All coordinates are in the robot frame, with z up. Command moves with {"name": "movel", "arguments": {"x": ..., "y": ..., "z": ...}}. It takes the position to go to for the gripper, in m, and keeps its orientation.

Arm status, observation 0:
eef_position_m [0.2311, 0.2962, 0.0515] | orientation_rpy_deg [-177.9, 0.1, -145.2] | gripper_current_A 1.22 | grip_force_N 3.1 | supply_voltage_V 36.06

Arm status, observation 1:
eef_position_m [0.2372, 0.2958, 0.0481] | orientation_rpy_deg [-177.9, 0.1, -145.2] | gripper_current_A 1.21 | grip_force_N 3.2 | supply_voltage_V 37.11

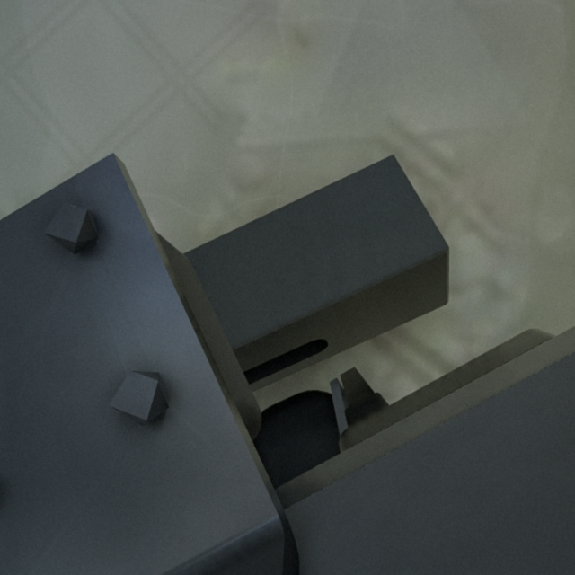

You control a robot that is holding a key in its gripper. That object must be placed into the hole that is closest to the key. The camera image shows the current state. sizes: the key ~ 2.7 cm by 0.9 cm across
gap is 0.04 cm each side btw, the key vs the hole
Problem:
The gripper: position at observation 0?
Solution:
[0.2311, 0.2962, 0.0515]
